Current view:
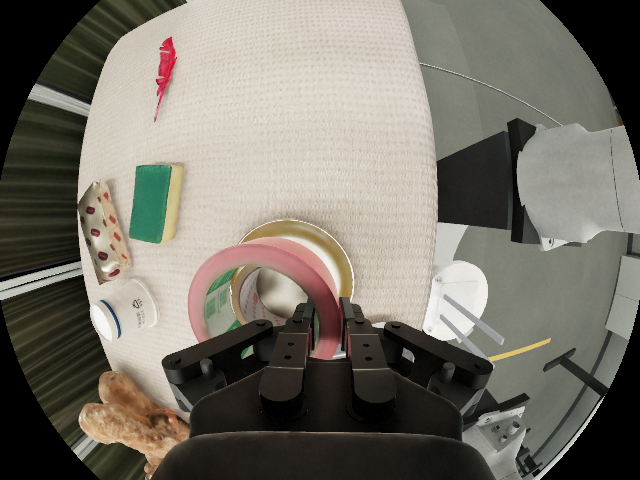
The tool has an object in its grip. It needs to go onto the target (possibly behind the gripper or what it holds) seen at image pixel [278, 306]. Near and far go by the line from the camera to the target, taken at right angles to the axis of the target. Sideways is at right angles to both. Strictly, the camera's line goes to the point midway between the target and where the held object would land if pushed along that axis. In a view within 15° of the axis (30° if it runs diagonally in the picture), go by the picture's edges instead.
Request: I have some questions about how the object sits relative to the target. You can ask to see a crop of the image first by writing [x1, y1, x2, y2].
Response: [160, 160, 380, 380]
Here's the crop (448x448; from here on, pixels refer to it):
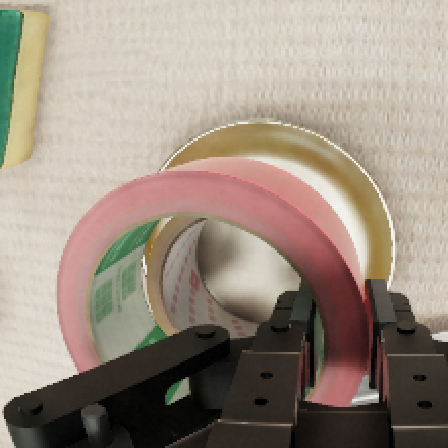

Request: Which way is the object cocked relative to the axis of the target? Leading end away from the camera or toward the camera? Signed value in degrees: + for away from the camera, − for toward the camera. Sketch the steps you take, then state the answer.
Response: If it were straight, the object would be seen about 26° from end-on
It's seen about 25° from end-on
Its tail end leans 26 - 25 = 1° toward the camera, so its leading end points away from the camera
So: 1

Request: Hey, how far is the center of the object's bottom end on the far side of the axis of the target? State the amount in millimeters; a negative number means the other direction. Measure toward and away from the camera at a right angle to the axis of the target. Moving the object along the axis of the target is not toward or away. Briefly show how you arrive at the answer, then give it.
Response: Leading end at [230, 287], target at [242, 297]
Gap along the axis ≈ 19.3 mm
Pushed straight on, it lands at [241, 270]
Its miss has a component of 23.4 px toward the camera
Scale that way ≈ 2.07 px/mm
Offset = 23.4 / 2.07 = 11.3 mm
So: -11.3

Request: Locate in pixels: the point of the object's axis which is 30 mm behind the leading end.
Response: [210, 319]

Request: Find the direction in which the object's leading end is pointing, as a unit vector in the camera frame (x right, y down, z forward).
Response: [0.03, -0.10, 0.99]

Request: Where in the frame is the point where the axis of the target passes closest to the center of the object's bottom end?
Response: [231, 316]
